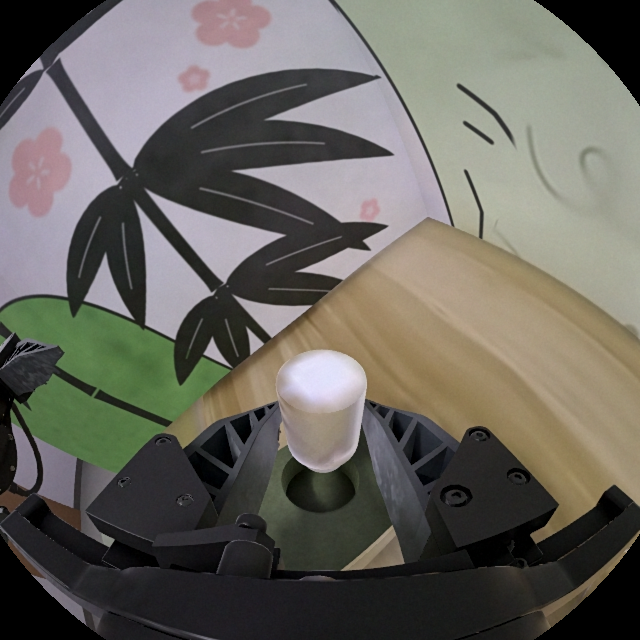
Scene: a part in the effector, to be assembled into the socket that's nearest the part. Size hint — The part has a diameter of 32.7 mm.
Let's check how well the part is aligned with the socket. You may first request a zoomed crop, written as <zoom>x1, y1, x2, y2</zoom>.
<zoom>220, 310, 440, 530</zoom>
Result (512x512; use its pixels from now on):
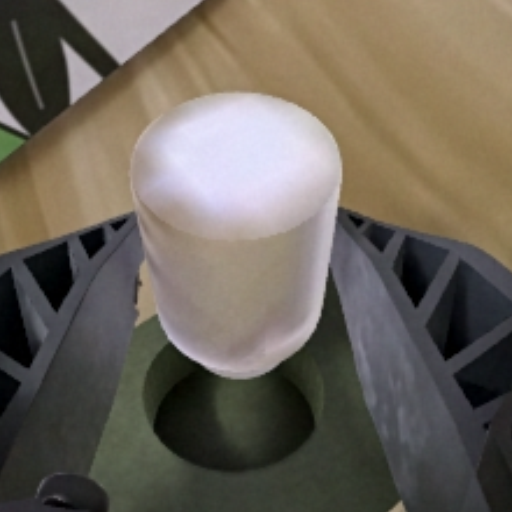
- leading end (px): (240, 334)
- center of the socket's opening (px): (233, 390)
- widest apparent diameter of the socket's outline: 181 px
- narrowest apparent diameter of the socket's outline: 151 px
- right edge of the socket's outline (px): (324, 387)
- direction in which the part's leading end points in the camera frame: [0.02, 0.85, 0.53]
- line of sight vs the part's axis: 29°
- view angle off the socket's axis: 27°
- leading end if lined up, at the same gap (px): (233, 389)
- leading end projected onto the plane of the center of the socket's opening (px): (240, 336)

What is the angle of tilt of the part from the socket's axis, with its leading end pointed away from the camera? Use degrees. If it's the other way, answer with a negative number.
3

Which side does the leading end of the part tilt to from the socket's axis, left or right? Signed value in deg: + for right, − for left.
1

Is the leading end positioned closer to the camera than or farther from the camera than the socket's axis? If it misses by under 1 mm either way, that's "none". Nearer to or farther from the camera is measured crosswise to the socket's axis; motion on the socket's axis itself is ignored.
farther
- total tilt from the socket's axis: 3°
